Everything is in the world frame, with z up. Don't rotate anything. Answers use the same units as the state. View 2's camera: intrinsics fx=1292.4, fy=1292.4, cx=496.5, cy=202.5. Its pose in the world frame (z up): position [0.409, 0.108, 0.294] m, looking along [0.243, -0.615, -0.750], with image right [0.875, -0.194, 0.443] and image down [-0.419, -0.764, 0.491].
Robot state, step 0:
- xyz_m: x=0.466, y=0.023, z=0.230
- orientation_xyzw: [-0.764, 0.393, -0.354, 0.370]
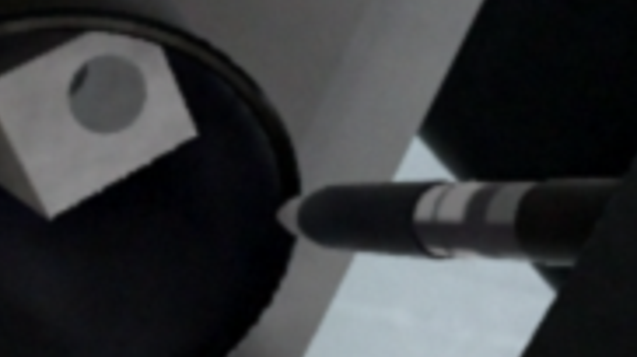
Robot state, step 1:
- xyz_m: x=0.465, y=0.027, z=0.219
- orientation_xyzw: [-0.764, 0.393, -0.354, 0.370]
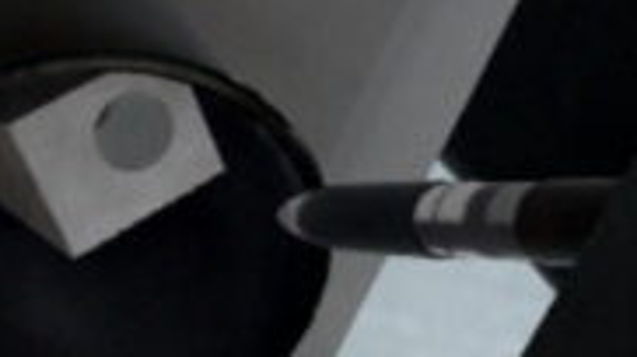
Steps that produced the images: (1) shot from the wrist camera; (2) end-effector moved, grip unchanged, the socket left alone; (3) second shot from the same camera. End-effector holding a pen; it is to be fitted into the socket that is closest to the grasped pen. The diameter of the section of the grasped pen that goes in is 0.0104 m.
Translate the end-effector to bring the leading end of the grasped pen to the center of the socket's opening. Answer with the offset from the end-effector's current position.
x=-0.016, y=0.004, z=-0.039
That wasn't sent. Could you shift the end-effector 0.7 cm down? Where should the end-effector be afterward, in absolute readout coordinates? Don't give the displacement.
x=0.465, y=0.027, z=0.212
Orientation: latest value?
[-0.764, 0.393, -0.354, 0.370]
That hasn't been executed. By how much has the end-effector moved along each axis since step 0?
x=-0.001, y=0.004, z=-0.011
